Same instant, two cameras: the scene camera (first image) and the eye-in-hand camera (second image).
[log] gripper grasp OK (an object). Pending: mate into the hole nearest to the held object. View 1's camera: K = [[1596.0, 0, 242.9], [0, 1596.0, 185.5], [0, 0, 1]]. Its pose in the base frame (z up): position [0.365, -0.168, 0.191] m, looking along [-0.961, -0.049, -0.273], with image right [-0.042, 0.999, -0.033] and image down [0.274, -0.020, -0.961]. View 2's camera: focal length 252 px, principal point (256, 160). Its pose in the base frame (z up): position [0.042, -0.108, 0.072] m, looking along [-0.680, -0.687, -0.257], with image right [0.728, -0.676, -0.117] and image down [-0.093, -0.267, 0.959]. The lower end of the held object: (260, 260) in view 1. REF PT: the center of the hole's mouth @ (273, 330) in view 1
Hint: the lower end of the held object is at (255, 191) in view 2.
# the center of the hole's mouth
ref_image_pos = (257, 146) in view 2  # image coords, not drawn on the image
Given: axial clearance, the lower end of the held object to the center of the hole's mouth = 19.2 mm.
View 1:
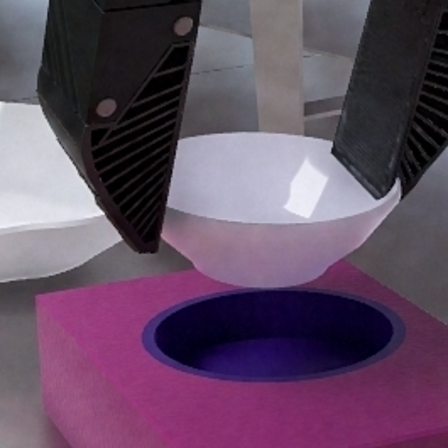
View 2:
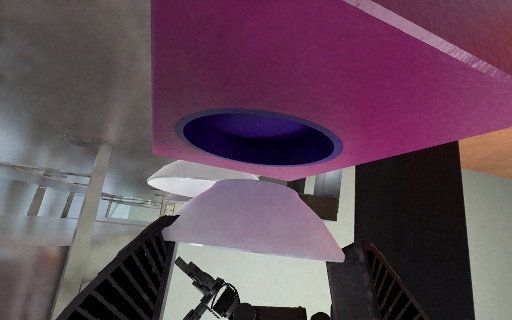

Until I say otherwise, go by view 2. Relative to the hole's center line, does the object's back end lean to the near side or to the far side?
Near side
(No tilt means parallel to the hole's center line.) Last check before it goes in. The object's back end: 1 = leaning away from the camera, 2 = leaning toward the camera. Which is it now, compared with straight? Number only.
2
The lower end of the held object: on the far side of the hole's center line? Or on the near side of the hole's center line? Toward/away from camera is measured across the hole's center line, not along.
Far side
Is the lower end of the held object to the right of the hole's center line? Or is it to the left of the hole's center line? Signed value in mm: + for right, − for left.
1.3
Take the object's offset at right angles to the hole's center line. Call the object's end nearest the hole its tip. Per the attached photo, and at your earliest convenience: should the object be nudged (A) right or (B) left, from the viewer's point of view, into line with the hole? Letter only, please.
B
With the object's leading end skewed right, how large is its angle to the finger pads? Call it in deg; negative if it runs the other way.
0.7
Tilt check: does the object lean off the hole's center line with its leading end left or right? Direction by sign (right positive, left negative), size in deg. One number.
-0.1
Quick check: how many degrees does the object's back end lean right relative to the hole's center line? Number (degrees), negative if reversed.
0.1
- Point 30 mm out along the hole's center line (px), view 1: (270, 222)
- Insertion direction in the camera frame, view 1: [0.03, 0.96, 0.27]
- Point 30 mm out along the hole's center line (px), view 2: (249, 216)
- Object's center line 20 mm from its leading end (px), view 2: (249, 240)
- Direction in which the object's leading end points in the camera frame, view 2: [0.11, -0.93, 0.35]
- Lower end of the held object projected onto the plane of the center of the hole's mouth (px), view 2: (260, 148)
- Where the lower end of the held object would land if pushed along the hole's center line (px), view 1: (262, 329)
